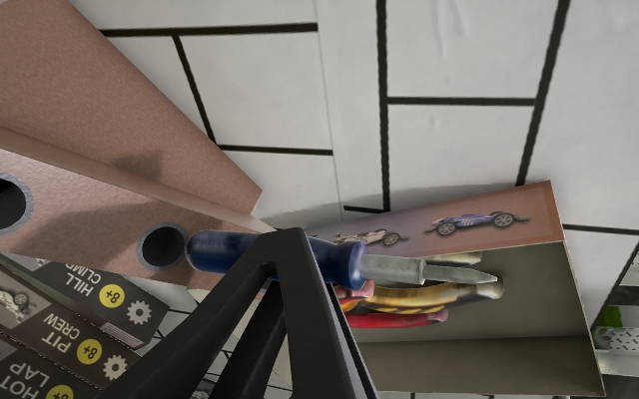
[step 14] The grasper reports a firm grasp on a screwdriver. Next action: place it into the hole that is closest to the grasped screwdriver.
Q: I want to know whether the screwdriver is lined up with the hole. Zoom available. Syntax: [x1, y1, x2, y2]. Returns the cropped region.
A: [90, 180, 270, 360]
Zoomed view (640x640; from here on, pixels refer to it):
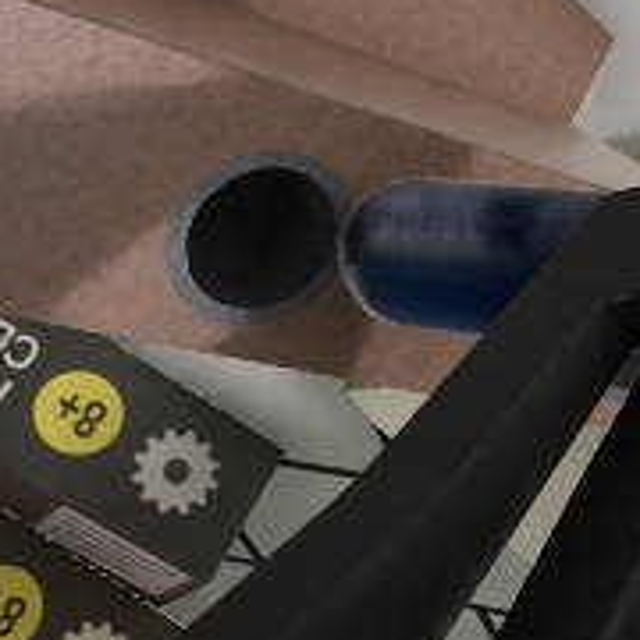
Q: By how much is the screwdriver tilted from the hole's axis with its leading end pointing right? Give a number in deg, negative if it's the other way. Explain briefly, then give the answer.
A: Leading end at (372, 247)
20 mm back along its center line: (527, 262)
If it were straight, that would be at (462, 325)
The difference has a component of 80.6 px right
At about 10.4 px/mm, that's 80.6 / 10.4 = 7.7 mm
Its rear end leans asin(7.7 / 20) = 23° that way, so its leading end points left
Final answer: -23
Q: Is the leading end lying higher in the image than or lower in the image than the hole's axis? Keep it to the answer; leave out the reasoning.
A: Higher
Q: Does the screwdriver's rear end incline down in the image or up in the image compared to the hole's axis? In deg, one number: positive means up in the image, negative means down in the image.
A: +9
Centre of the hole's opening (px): (263, 238)
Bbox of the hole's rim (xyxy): [186, 167, 336, 309]
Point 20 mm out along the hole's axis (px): (337, 310)
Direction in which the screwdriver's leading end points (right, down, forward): [-0.87, -0.01, 0.50]
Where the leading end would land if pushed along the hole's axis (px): (312, 196)
